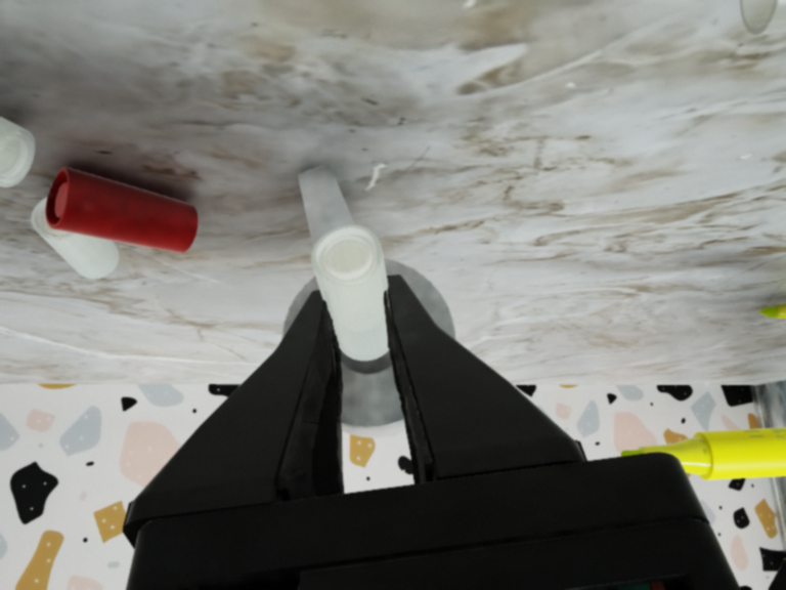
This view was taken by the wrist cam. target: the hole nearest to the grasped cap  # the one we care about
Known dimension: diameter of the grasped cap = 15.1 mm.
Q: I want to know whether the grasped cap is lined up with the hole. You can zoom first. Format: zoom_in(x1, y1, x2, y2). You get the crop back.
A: zoom_in(290, 230, 470, 410)
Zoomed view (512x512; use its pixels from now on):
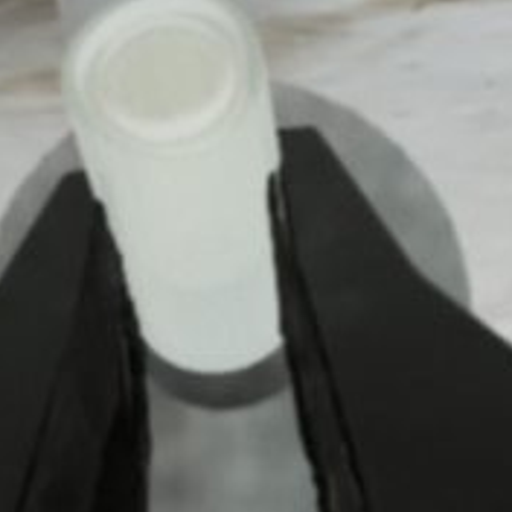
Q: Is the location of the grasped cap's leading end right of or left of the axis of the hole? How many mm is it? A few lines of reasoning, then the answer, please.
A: Leading end at x=216, y=294, hole at x=223, y=311
Gap along the axis ≈ 7.6 mm
Pushed straight in, it lands at x=221, y=312
Its miss has a component of 2.7 px left
Scale that way ≈ 10.89 px/mm
Offset = 2.7 / 10.89 = 0.2 mm
Answer: 0.2 mm left
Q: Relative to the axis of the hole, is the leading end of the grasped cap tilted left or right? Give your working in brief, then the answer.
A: Leading end at x=216, y=294
30 mm back along its center line: x=174, y=112
If it were straight, that would be at x=196, y=204
The difference has a component of 24.5 px left
At about 13.56 px/mm, that's 24.5 / 13.56 = 1.8 mm
Its back end leans asin(1.8 / 30) = 3° that way, so its leading end points right
Answer: Right
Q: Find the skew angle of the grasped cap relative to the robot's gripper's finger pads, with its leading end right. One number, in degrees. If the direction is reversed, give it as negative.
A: 0
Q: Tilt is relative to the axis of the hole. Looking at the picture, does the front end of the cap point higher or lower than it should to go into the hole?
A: lower
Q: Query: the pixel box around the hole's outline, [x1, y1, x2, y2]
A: [125, 216, 321, 409]
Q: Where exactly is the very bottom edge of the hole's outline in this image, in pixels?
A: x=222, y=410
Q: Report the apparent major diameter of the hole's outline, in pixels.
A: 198
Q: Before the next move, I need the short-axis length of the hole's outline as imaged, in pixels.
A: 192
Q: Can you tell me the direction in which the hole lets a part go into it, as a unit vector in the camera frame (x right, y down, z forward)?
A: [0.01, 0.27, 0.96]
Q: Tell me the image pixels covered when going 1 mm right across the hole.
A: 10.9
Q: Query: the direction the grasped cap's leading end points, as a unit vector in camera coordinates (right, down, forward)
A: [0.07, 0.50, 0.86]
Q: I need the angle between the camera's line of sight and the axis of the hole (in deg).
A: 12
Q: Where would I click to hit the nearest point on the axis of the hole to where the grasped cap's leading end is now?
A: x=219, y=293
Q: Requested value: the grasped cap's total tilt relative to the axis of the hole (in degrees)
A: 15
